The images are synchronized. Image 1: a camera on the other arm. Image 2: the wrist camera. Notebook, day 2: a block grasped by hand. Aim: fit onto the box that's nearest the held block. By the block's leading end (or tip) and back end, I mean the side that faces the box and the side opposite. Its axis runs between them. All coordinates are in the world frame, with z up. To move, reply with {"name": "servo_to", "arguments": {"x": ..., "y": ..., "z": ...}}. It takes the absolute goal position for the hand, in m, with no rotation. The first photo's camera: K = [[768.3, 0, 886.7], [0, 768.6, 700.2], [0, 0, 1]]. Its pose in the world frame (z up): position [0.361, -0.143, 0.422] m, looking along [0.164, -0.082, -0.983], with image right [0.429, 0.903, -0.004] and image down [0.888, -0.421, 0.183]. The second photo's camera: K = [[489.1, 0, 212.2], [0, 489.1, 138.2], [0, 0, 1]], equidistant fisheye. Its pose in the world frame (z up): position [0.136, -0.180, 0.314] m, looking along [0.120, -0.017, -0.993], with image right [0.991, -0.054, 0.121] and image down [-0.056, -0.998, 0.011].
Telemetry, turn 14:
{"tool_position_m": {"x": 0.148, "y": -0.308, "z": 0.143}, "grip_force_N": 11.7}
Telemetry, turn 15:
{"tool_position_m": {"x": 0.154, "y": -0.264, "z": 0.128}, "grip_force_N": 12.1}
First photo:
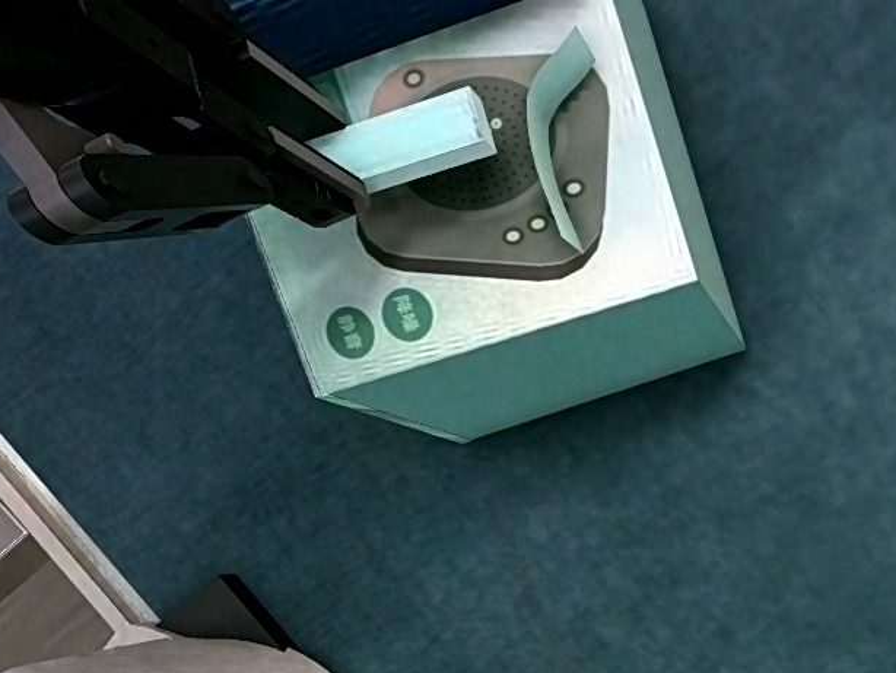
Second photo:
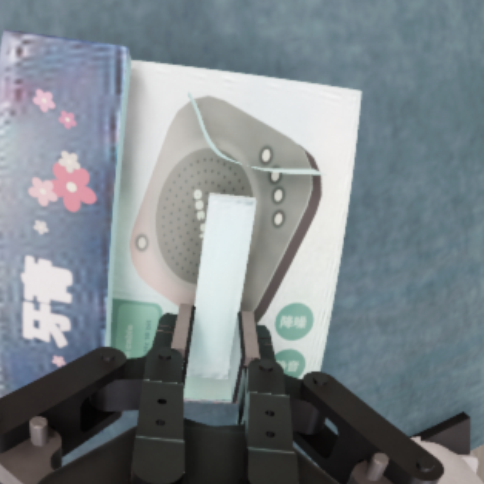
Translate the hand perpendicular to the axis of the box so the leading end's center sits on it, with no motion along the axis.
{"name": "servo_to", "arguments": {"x": 0.162, "y": -0.253, "z": 0.128}}
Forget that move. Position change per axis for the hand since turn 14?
{"x": 0.006, "y": 0.044, "z": -0.015}
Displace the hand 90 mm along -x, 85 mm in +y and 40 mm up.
{"name": "servo_to", "arguments": {"x": 0.064, "y": -0.179, "z": 0.168}}
